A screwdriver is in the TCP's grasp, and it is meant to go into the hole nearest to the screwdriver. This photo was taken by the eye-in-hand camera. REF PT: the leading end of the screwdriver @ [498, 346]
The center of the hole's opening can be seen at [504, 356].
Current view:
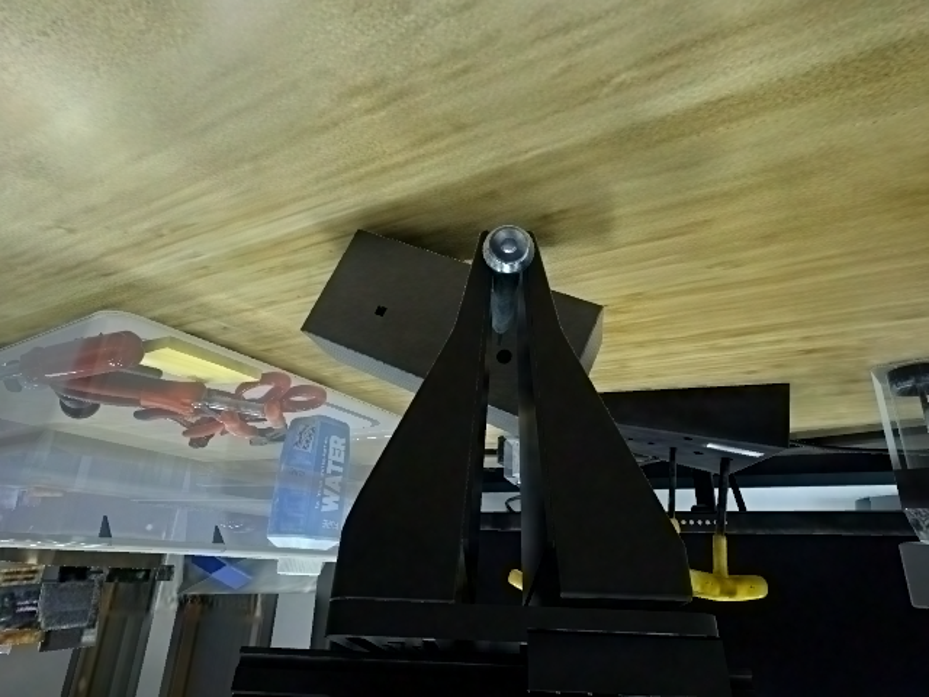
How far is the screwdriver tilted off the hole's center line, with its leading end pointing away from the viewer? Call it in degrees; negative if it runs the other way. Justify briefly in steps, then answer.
Leading end at [498, 346]
50 mm back along its center line: [503, 303]
If it were straight, that would be at [472, 281]
The difference has a component of 30.1 px toward the viewer
At about 3.11 px/mm, that's 30.1 / 3.11 = 9.7 mm
Its tail end leans asin(9.7 / 50) = 11° that way, so its leading end points away from the viewer
Answer: 11

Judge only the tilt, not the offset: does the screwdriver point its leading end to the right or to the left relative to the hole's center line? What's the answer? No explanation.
left

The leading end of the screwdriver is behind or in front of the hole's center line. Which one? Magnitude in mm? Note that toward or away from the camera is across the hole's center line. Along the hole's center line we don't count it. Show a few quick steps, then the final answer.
Leading end at [498, 346], hole at [504, 356]
Gap along the axis ≈ 11.2 mm
Pushed straight in, it lands at [503, 357]
Its miss has a component of 0.1 px toward the viewer
Scale that way ≈ 2.41 px/mm
Offset = 0.1 / 2.41 = 0.0 mm
Answer: 0.0 mm
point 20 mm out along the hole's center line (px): [496, 336]
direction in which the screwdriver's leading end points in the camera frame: [0.03, 0.23, 0.97]
